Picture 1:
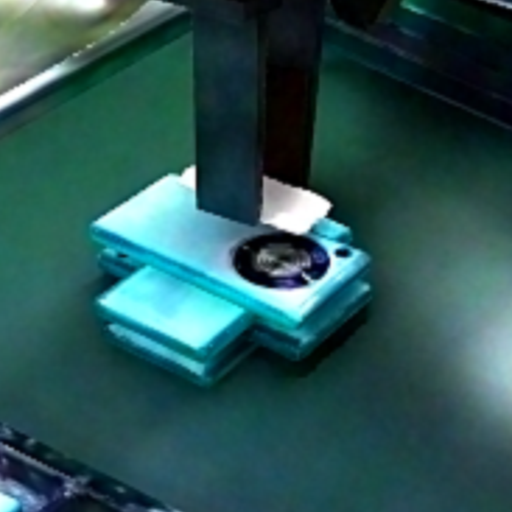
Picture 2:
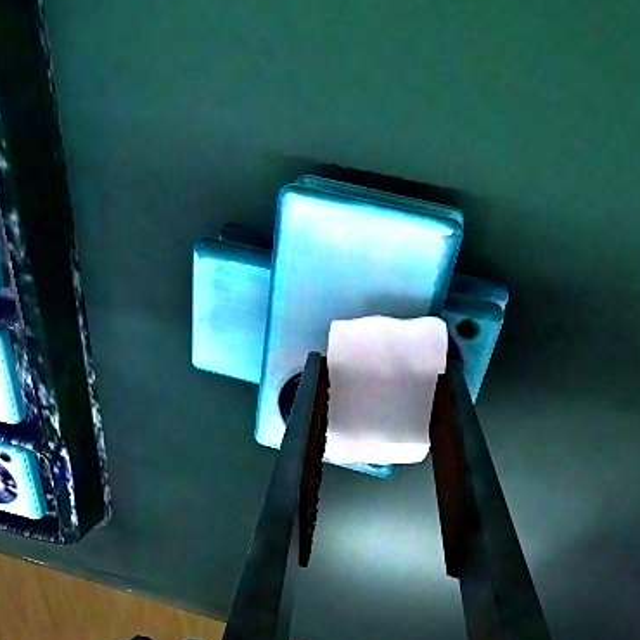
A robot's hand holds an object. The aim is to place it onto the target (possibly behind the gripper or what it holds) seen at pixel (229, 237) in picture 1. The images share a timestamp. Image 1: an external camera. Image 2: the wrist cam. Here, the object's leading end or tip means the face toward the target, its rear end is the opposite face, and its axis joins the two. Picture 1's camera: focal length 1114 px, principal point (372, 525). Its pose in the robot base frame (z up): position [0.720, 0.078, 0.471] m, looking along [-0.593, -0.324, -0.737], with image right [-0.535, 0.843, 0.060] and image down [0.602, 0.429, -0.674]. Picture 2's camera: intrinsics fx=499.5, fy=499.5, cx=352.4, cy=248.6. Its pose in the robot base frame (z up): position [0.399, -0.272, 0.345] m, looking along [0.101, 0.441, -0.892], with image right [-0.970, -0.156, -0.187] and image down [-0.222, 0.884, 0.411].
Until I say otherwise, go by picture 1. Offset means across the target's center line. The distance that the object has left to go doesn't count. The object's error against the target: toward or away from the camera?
Away
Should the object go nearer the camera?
Yes
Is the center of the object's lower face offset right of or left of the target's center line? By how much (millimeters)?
10.5 mm right
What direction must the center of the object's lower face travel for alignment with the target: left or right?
Left
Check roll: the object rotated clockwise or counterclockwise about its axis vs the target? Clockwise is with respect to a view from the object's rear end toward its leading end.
Counterclockwise
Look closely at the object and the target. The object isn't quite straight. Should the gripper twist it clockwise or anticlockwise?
clockwise
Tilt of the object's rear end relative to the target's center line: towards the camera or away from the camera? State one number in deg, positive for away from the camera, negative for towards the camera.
+5
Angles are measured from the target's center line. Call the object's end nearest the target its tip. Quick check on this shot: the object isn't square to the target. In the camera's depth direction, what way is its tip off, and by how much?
Toward the camera, 5°
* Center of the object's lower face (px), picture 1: (254, 198)
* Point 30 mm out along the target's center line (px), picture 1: (227, 171)
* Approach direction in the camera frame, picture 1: [-0.06, 0.67, 0.74]
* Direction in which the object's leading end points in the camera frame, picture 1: [-0.19, 0.73, 0.65]
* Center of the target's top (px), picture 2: (341, 354)
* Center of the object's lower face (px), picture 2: (383, 391)
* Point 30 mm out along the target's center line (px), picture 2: (319, 419)
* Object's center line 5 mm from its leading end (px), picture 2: (383, 403)
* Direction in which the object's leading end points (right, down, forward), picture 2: [0.04, -0.49, 0.87]
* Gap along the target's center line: 11.0 mm
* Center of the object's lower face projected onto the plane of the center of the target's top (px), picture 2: (387, 369)
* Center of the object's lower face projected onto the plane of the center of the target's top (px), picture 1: (254, 222)
